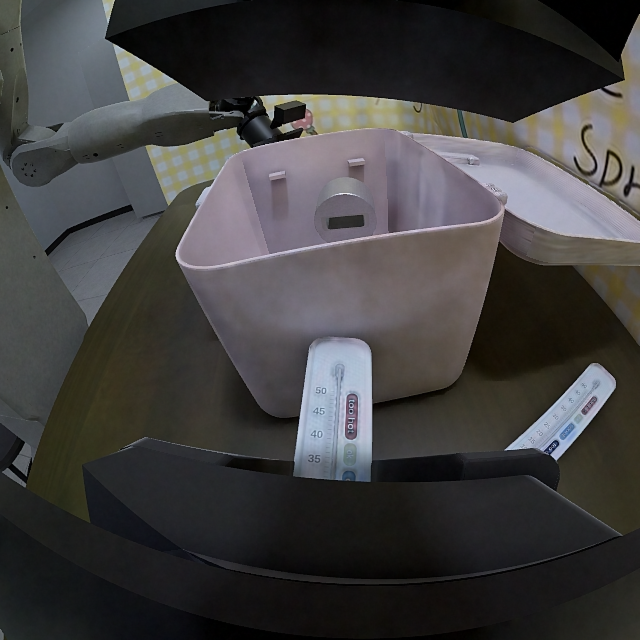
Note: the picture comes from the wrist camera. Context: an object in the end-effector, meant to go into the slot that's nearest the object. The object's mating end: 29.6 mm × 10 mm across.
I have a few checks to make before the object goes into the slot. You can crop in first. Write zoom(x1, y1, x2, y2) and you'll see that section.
zoom(130, 160, 490, 520)
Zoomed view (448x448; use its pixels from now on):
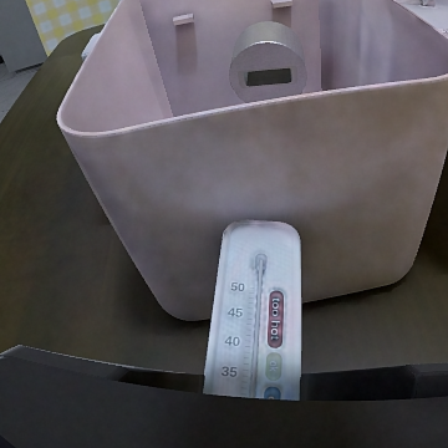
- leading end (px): (262,227)
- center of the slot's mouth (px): (268,77)
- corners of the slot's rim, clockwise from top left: (243,72), (291,67), (292,82), (245,86)
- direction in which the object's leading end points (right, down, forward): [0.08, -0.72, 0.69]
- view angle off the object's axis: 50°
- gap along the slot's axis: 123 mm
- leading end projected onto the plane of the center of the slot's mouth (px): (267,81)

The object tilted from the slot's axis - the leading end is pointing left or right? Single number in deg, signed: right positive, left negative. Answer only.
1

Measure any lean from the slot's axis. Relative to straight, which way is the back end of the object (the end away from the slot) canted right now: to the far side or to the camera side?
Far side

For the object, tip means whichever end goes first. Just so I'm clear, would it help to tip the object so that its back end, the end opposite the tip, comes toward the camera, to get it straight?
Yes

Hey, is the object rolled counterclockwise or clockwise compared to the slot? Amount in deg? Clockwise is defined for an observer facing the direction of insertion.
clockwise, 10°

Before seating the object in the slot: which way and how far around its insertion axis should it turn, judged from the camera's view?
counterclockwise 10°

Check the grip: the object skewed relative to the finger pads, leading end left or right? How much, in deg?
0°
